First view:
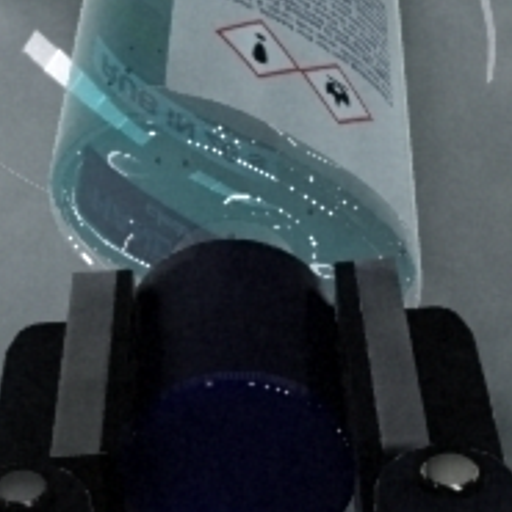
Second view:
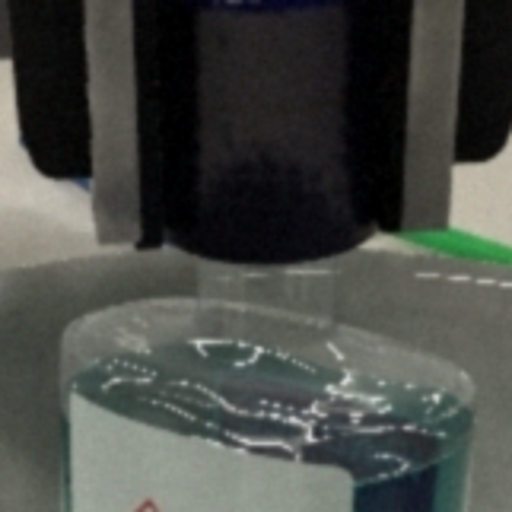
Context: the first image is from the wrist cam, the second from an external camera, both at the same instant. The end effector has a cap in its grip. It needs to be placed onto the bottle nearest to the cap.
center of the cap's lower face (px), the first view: x=230, y=324
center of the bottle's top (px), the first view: x=235, y=270
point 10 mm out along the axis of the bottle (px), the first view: x=233, y=325
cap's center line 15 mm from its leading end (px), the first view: x=234, y=406
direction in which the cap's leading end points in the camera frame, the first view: [0.04, -0.47, 0.88]
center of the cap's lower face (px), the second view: x=270, y=220
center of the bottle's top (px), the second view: x=263, y=322
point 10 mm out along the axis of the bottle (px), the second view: x=266, y=233
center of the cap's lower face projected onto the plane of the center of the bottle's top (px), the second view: x=266, y=328
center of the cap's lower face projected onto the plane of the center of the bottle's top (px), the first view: x=233, y=259
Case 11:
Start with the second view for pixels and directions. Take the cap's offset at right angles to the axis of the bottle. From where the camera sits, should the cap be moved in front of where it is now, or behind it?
behind
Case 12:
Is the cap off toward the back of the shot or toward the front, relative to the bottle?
Toward the front
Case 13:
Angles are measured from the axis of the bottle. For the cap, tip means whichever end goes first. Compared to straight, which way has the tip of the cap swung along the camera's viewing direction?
Away from the camera
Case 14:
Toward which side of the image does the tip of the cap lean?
Right
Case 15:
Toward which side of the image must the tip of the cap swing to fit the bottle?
Left
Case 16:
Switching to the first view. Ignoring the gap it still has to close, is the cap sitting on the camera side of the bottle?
Yes
